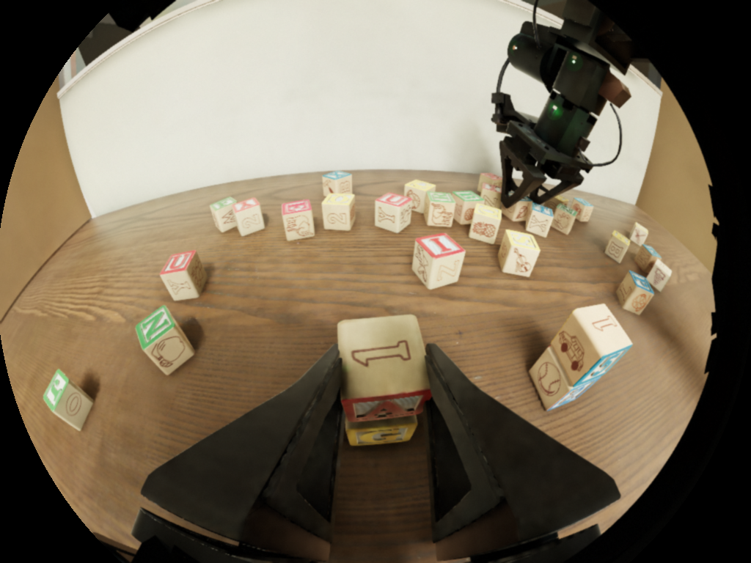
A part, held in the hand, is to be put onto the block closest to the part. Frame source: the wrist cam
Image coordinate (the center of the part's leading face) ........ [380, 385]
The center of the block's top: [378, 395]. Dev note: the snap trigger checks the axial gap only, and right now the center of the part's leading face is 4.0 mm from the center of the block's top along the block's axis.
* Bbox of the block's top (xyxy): [344, 363, 417, 430]
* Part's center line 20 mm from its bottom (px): [382, 366]
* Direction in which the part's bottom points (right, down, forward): [-0.02, 0.70, 0.71]
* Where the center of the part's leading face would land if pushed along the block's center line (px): [380, 389]
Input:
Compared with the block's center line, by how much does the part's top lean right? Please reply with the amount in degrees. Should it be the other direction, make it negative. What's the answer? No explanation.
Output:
0
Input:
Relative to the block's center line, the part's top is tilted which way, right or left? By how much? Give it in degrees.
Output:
0 degrees
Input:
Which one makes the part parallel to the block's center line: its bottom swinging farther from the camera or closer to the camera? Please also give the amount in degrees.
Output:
5 degrees closer
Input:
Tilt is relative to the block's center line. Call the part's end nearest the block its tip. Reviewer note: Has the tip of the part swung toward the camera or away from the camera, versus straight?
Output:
The tip has swung 5° away from the camera.
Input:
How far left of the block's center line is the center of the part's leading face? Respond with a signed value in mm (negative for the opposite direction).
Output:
-0.4
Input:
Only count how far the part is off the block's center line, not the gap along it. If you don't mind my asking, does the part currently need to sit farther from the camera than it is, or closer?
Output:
closer
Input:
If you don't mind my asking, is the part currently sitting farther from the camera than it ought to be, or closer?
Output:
farther
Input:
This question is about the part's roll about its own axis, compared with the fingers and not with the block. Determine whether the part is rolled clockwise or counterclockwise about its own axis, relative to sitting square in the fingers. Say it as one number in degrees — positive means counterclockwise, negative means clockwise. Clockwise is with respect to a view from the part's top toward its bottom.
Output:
+8
